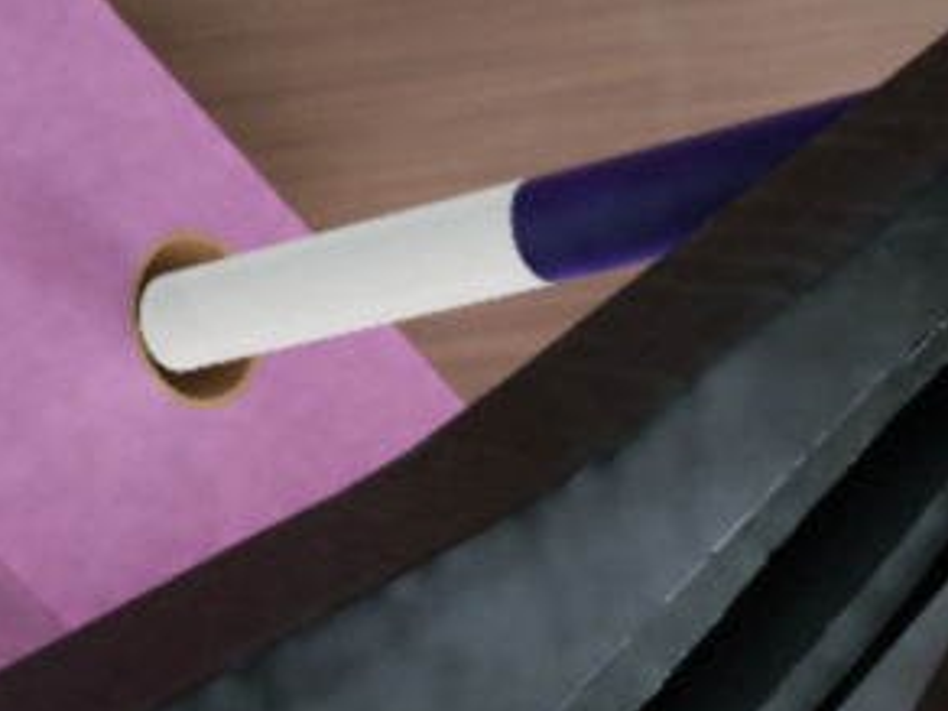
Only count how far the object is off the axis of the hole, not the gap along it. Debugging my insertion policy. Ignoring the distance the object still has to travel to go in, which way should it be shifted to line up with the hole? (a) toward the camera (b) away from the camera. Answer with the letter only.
b

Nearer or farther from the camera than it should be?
nearer

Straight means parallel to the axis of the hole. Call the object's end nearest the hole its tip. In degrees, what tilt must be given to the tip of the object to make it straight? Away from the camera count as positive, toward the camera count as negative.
+4°
